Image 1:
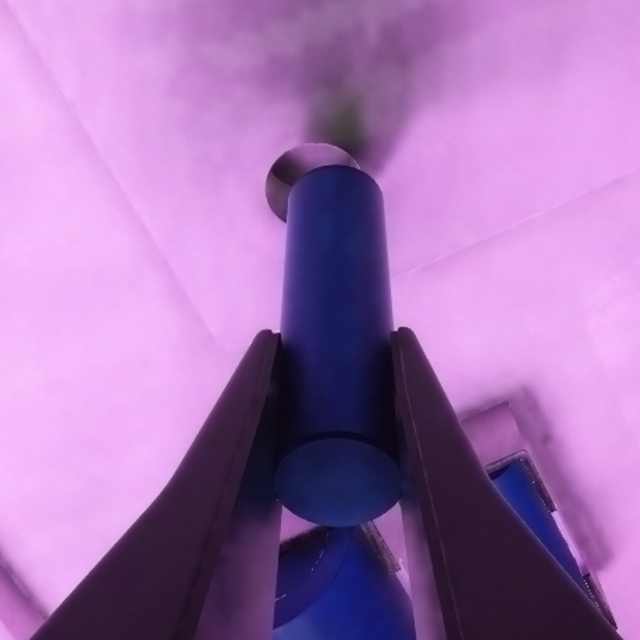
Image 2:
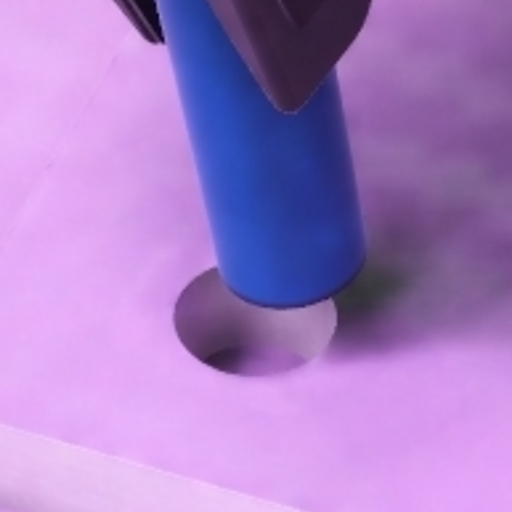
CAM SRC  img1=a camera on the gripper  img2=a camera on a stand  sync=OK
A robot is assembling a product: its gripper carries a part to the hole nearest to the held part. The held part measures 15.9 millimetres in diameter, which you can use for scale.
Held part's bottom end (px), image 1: (336,202)
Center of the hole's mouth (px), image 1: (314,187)
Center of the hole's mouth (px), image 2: (254,316)
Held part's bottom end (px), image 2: (293,256)
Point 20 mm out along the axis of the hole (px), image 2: (255,180)
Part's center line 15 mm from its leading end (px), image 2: (272,155)
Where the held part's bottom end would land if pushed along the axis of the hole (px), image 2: (292,317)
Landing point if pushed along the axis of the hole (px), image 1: (330,173)
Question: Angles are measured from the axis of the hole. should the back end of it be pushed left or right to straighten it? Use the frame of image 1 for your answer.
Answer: right
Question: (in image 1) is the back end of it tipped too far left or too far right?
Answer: left
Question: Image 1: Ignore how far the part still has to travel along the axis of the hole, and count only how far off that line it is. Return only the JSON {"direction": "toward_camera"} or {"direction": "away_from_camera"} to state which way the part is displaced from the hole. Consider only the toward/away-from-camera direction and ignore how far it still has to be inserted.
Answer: {"direction": "toward_camera"}
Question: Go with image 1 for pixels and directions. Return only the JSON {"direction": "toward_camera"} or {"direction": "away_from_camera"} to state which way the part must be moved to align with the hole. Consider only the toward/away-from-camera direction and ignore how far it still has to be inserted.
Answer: {"direction": "away_from_camera"}
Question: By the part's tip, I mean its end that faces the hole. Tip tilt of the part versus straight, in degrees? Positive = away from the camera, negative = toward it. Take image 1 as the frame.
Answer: -6°
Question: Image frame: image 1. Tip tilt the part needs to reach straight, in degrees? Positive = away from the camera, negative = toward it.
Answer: +6°
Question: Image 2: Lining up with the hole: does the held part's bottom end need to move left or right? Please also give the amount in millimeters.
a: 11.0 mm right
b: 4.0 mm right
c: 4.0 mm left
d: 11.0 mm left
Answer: c
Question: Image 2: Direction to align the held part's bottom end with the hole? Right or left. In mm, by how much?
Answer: Left, 4.0 mm
